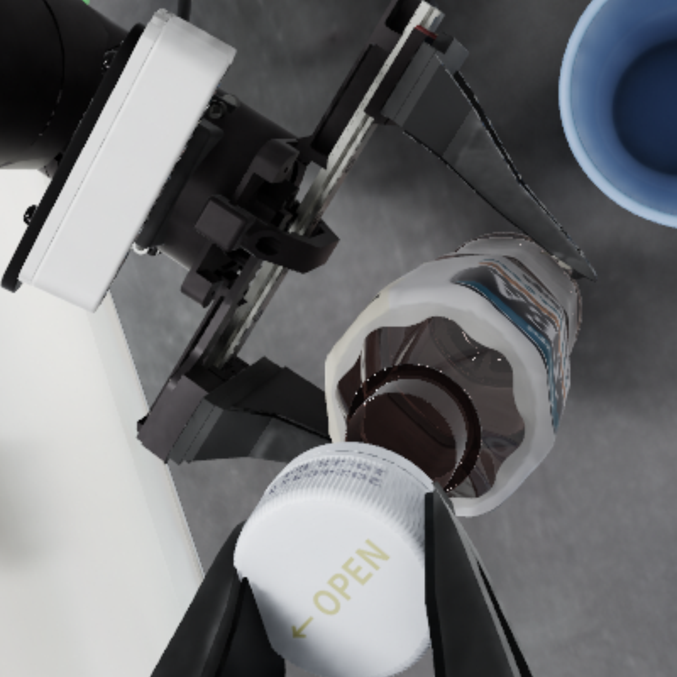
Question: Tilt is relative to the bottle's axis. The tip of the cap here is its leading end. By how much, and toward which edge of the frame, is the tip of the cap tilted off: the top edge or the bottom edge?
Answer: 9° toward the top edge
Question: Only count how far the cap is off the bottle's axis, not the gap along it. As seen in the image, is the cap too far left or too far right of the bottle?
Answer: Too far right
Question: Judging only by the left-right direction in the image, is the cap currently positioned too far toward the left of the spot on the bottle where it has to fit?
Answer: No
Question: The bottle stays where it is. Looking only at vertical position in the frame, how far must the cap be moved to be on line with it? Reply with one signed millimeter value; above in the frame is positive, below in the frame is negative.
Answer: -4.6 mm
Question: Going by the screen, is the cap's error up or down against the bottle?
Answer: The error is up on the screen.
